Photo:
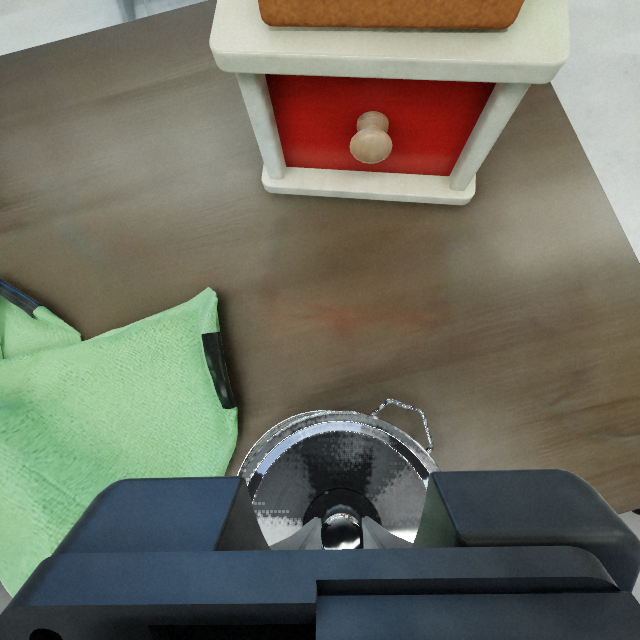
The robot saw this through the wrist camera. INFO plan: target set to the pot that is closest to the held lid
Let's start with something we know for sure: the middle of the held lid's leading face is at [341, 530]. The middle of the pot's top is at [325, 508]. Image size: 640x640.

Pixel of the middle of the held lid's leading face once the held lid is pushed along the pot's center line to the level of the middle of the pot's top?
[341, 505]
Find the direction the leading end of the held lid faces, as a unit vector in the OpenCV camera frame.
[0.05, 0.30, 0.95]
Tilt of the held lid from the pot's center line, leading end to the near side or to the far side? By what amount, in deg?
Far side, 6°
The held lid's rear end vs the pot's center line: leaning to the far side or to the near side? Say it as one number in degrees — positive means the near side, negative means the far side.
6
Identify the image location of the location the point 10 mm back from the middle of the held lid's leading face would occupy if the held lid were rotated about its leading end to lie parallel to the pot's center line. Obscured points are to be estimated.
[342, 540]
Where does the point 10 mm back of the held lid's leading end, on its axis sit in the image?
[342, 537]
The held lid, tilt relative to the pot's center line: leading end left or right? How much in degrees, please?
0°
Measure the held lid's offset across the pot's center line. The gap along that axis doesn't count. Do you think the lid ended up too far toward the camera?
Yes
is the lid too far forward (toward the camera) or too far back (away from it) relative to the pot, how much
too far forward, 2.0 mm
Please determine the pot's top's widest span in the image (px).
210 px
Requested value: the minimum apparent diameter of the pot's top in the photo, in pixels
190 px
